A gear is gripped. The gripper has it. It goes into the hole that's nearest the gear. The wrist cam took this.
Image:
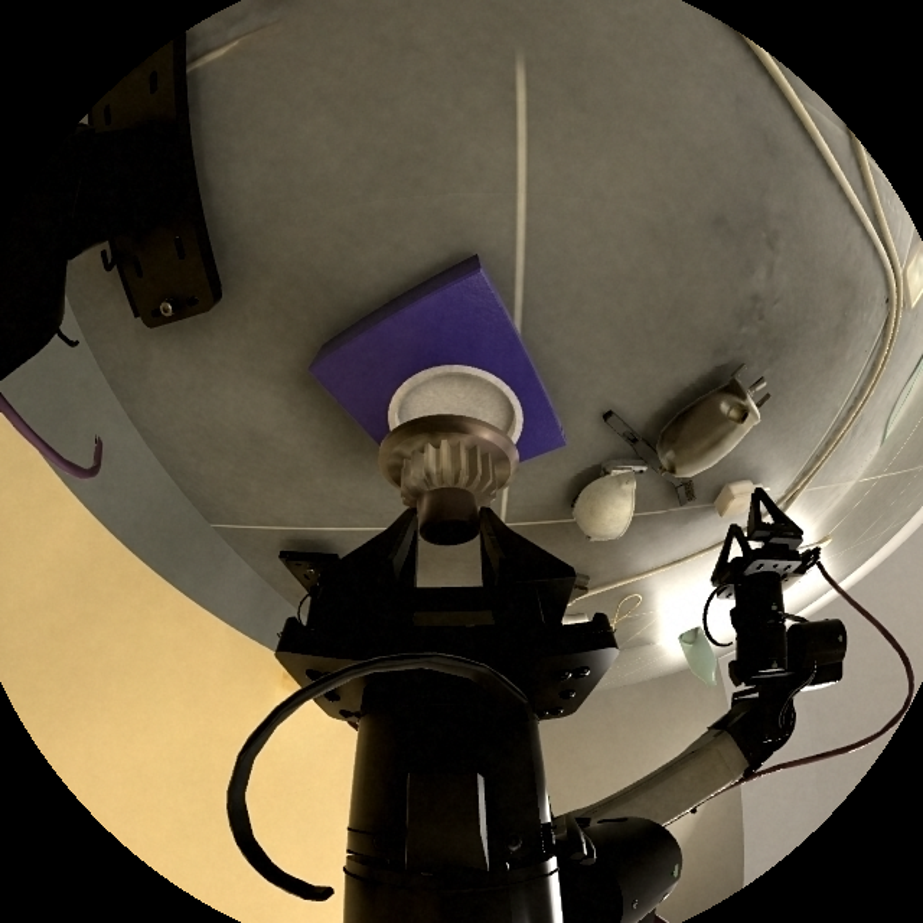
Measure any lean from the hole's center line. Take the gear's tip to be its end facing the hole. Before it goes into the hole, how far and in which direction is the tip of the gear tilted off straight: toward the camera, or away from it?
8° toward the camera
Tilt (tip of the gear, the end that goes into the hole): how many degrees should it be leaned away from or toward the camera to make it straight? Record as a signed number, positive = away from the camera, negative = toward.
8°
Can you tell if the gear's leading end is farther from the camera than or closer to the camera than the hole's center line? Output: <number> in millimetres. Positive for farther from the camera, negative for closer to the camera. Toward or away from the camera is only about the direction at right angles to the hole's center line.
-7.4
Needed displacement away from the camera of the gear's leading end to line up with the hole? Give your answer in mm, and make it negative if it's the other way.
+7.4
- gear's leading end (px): (449, 460)
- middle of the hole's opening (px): (456, 424)
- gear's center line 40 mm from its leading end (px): (448, 524)
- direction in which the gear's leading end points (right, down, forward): [-0.01, -0.81, 0.58]
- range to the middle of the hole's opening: 23.5 cm
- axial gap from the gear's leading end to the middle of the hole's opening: 40.1 mm
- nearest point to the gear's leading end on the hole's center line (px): (456, 469)
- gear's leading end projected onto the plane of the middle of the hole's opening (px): (449, 415)
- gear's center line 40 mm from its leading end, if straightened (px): (449, 518)
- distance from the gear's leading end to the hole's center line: 8.6 mm
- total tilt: 8°
